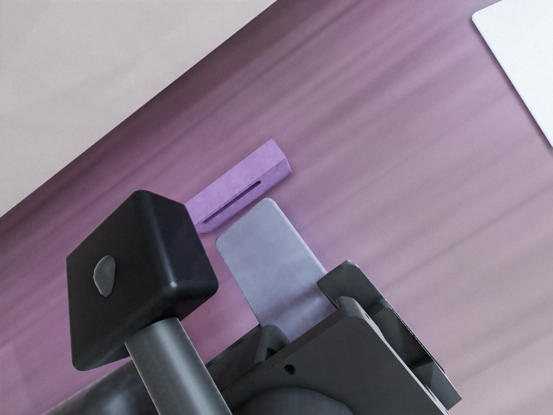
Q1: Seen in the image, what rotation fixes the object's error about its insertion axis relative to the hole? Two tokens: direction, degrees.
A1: clockwise 5
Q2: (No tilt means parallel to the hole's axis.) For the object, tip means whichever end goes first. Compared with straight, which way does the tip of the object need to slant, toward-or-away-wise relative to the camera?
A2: Toward the camera
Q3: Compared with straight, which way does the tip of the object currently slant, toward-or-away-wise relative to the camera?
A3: Away from the camera
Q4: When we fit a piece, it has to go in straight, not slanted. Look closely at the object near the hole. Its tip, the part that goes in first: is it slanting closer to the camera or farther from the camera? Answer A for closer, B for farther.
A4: B
